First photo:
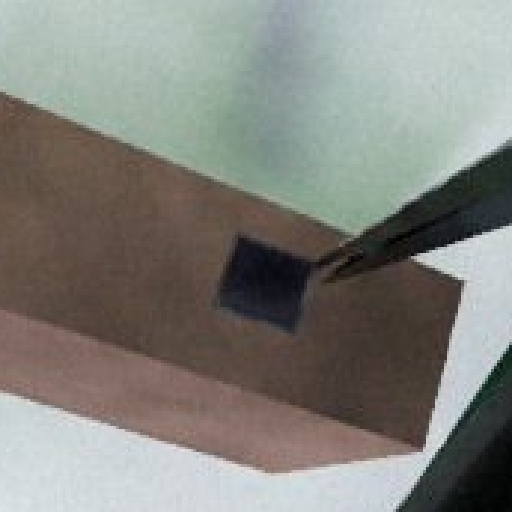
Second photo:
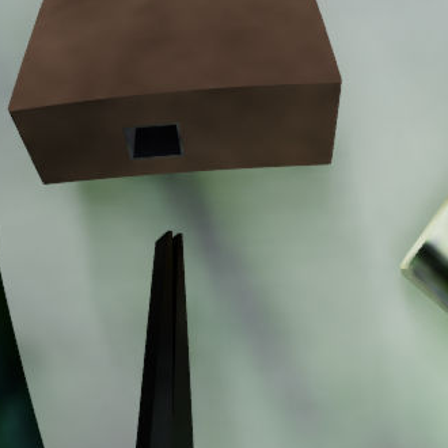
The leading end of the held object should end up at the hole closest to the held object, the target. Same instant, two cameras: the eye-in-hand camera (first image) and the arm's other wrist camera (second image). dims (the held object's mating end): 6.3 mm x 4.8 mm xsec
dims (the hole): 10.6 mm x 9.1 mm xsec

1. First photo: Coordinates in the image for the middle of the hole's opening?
[265, 284]
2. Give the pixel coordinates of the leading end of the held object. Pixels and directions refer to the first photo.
[333, 263]
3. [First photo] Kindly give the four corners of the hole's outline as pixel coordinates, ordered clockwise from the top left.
[238, 236], [311, 265], [292, 331], [217, 304]
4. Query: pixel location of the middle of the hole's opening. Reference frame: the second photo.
[154, 141]
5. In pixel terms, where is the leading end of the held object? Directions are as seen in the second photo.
[168, 237]
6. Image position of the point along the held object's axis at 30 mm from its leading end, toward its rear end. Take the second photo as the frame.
[165, 405]
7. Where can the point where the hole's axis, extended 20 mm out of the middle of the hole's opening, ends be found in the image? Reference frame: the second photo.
[150, 217]
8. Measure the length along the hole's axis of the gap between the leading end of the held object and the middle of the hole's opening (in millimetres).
27.2 mm
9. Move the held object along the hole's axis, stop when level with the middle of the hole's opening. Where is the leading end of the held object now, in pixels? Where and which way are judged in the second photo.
[170, 129]
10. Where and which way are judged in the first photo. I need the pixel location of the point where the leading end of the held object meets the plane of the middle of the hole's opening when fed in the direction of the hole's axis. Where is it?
[229, 297]
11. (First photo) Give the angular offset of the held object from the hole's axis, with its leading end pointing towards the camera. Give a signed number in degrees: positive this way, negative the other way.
4
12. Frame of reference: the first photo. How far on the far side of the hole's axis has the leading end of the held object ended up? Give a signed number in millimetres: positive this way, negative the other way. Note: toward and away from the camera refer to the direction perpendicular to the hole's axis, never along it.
-5.2
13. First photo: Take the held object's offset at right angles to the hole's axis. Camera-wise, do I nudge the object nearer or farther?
farther
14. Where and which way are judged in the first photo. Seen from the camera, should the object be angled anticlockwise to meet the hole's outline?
Yes
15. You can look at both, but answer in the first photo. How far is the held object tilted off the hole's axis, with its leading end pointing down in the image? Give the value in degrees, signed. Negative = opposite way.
4
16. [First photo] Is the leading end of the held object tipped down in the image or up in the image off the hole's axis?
down
